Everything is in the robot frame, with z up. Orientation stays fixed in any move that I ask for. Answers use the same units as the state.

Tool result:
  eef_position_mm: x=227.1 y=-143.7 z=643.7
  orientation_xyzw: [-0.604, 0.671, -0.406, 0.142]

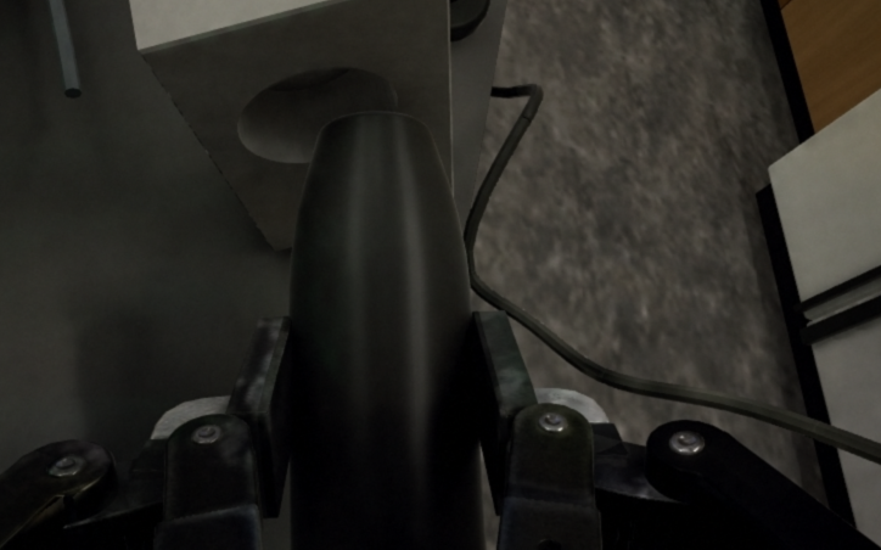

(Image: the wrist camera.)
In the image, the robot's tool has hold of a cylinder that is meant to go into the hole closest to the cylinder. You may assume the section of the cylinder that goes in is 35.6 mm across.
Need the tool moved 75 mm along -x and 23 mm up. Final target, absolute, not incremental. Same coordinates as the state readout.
x=152.1 y=-143.7 z=666.7
